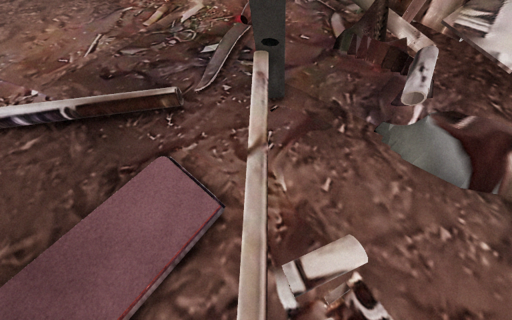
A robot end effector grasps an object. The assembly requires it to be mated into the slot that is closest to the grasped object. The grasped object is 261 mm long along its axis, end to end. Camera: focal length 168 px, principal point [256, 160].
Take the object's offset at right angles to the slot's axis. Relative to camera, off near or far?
Far
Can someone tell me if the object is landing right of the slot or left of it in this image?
It's landing left of it.
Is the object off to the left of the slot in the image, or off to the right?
It's off to the left.
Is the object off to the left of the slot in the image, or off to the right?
It's off to the left.
